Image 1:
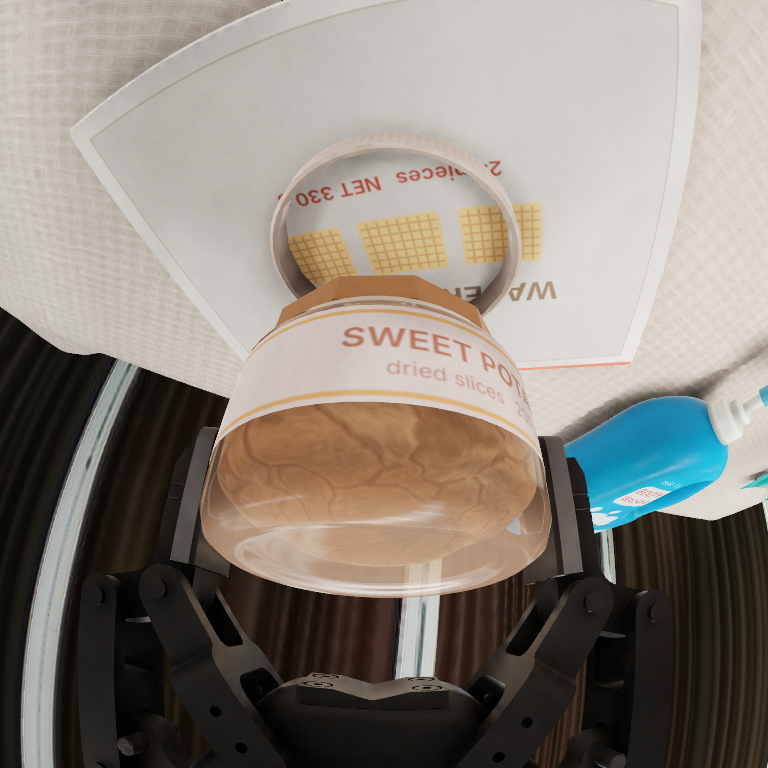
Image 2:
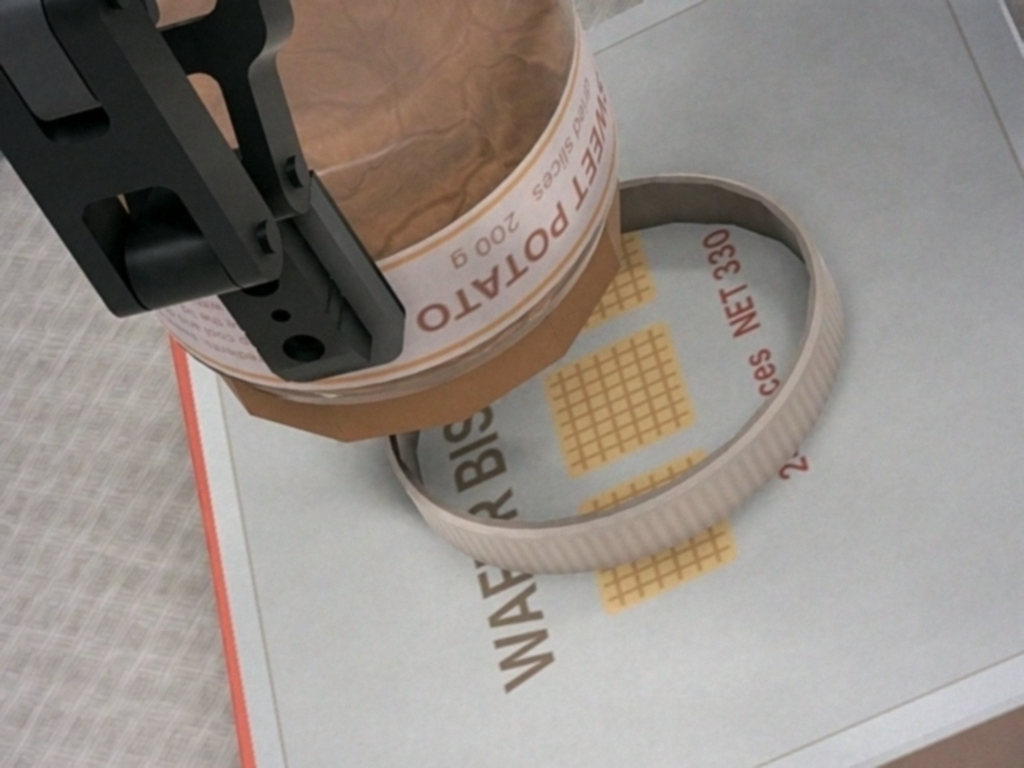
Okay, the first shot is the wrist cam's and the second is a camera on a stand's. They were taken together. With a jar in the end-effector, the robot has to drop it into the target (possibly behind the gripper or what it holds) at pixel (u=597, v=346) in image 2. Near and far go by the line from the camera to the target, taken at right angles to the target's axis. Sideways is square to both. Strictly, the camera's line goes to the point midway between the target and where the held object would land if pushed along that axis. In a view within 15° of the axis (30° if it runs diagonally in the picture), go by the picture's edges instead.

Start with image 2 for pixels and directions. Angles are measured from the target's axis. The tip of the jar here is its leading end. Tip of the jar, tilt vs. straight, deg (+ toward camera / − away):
-7°

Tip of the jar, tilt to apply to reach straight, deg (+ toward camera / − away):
7°

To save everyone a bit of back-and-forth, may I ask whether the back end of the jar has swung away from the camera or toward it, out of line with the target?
Toward

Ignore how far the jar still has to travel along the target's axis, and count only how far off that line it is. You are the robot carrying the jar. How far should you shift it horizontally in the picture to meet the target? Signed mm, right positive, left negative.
+20 mm

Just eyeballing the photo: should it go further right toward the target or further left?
It should go further right.

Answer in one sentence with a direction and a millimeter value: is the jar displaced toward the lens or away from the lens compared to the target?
It is displaced 10 mm away from the lens.

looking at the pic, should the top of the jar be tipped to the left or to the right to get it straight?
left

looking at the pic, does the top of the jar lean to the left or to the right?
right
